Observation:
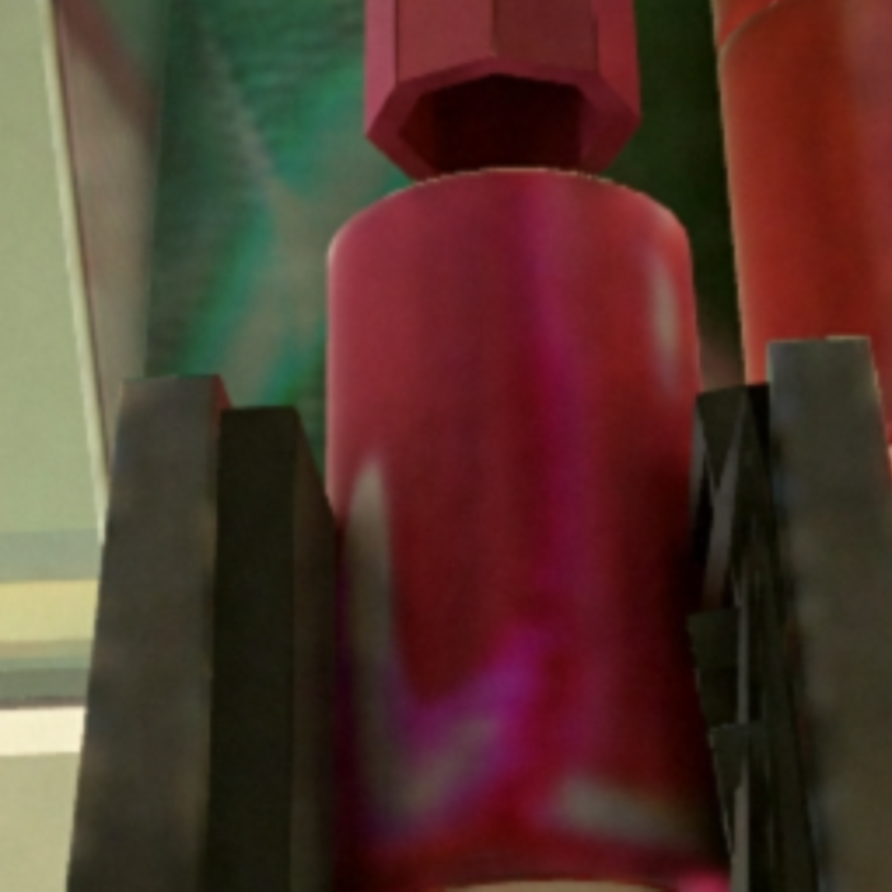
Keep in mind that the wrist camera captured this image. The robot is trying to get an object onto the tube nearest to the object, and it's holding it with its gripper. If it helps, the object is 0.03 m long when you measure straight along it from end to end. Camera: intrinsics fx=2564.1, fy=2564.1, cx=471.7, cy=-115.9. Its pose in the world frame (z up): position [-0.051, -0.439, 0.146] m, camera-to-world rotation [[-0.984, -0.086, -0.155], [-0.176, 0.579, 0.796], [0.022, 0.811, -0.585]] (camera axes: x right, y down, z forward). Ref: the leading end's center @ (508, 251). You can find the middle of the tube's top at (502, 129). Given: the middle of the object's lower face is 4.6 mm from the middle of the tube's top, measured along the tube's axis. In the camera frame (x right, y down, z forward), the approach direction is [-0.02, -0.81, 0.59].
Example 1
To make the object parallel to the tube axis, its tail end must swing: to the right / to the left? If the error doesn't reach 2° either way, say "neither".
neither
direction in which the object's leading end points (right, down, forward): [-0.03, -0.81, 0.58]
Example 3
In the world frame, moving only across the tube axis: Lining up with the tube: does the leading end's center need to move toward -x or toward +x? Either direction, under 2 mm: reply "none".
none
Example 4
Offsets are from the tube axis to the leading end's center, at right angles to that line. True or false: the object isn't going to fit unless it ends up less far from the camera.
True
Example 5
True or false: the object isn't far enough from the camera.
False
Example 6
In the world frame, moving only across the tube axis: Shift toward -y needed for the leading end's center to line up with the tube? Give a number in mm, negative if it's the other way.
3.4
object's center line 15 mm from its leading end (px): (520, 560)
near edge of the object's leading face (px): (505, 163)
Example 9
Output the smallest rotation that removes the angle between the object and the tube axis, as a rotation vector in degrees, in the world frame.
[0, 0, 0]
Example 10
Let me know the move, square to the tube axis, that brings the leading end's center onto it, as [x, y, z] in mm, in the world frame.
[0.8, -3.4, 0.0]
